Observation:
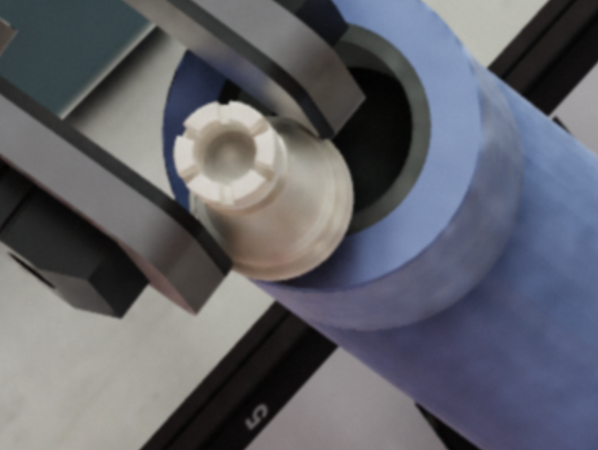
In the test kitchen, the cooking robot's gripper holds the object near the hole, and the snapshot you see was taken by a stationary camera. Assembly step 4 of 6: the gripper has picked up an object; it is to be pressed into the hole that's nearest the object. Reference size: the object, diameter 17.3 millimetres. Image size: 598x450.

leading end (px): (273, 201)
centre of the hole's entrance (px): (321, 129)
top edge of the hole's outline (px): (321, 38)
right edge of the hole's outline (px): (412, 126)
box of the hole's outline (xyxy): [231, 38, 412, 220]
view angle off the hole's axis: 14°
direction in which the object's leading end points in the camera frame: [0.16, 0.21, 0.96]

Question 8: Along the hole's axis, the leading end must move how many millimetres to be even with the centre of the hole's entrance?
Unclear from nearly end-on: about 0 to 40 mm. A side view would settle it.
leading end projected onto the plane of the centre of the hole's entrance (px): (283, 209)
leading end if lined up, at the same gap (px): (311, 120)

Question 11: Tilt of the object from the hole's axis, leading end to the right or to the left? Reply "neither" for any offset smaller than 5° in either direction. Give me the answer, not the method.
neither

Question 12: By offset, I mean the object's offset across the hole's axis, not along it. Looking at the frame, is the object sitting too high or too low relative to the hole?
Too low

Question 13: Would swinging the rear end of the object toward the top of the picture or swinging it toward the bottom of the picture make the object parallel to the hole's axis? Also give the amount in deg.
1° down
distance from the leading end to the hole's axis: 9.4 mm
